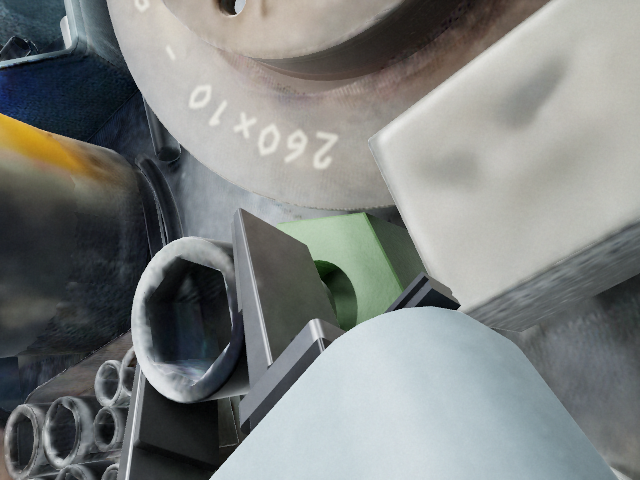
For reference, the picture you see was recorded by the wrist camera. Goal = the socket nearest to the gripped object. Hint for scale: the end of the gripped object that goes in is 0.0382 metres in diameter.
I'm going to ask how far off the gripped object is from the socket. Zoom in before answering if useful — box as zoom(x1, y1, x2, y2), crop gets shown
zoom(80, 160, 380, 460)
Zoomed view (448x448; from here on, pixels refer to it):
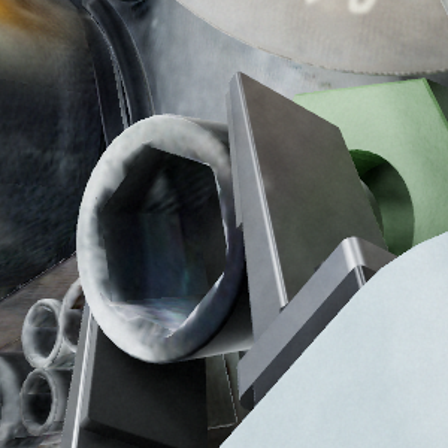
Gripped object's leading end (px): (327, 235)
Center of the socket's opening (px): (348, 226)
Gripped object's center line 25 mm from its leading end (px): (269, 235)
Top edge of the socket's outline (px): (358, 149)
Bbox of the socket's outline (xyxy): [290, 149, 414, 305]
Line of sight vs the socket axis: 37°
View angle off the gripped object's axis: 35°
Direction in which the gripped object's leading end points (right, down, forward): [0.55, 0.11, 0.83]
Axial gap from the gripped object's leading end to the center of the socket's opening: 2 mm
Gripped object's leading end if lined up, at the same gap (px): (343, 225)
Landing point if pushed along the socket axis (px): (332, 236)
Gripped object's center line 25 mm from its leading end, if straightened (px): (266, 228)
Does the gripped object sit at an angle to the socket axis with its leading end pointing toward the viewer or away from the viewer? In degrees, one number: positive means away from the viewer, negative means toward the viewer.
3
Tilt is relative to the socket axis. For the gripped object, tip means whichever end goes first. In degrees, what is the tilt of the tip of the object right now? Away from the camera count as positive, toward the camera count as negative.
+3°
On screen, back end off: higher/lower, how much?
Lower, 4°
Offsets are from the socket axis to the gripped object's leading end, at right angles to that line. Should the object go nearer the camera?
Yes
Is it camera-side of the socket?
No.
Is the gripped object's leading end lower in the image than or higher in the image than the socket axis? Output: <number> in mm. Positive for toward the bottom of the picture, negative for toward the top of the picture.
3
